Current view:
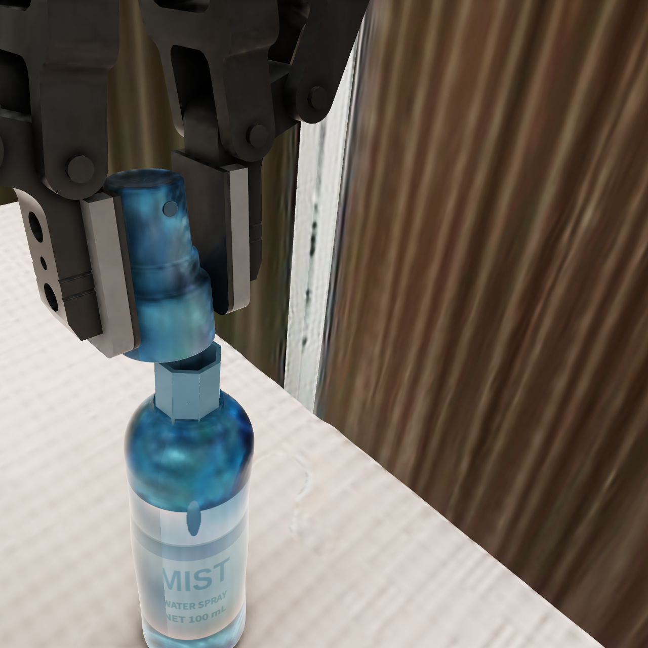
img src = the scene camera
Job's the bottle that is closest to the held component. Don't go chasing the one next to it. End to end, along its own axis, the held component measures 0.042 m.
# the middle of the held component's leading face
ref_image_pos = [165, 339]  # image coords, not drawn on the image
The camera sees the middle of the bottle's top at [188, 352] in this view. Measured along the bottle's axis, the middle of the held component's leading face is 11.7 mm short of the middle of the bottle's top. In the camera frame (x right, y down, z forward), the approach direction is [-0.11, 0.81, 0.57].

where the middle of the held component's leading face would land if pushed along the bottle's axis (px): [167, 374]
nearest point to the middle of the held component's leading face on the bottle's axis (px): [187, 317]

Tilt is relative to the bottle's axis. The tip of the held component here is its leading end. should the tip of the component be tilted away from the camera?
yes

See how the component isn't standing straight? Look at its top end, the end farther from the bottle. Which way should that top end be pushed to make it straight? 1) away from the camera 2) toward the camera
2
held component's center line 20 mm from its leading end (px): [158, 266]

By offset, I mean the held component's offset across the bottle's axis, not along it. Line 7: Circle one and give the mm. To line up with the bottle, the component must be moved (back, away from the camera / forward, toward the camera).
Back, away from the camera, 9.3 mm

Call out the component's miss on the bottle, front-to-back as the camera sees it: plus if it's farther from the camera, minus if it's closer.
-9.3 mm
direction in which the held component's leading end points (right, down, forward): [-0.03, 0.87, 0.49]

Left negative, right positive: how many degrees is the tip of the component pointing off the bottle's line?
3°

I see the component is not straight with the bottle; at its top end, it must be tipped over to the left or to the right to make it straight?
It must be tipped to the right.

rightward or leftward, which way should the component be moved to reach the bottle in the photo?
rightward

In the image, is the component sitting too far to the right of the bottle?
No
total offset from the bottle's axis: 10.9 mm
